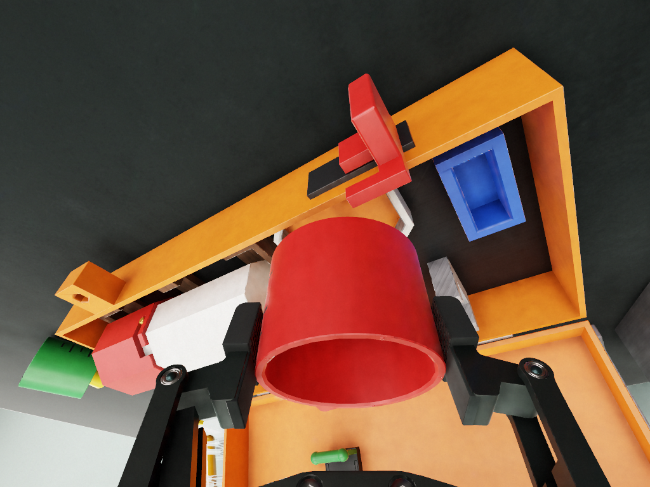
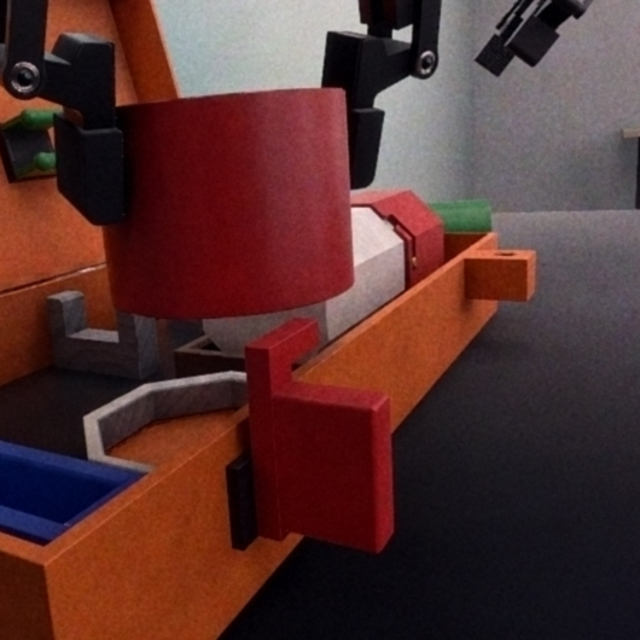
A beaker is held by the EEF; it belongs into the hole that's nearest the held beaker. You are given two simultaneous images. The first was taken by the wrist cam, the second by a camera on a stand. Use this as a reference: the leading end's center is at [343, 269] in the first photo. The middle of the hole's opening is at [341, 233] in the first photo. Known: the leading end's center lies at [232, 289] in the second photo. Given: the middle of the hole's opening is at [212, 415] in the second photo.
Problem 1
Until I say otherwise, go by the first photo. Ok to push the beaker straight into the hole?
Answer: No. Move the beaker 17 mm away from the camera. Then guide it straight in.
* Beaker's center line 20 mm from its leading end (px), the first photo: [346, 314]
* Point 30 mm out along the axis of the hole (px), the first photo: [343, 281]
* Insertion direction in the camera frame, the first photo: [0.01, -0.72, 0.69]
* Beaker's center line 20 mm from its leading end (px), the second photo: [224, 202]
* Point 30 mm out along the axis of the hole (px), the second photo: [202, 304]
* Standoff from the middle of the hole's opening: 37 mm
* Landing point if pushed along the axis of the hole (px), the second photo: [243, 435]
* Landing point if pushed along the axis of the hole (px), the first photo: [341, 208]
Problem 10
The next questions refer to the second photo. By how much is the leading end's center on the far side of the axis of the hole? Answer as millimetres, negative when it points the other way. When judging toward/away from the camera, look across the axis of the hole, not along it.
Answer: -15
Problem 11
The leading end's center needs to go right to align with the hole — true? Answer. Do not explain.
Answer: No
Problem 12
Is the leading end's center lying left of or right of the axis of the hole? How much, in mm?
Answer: 7 mm right
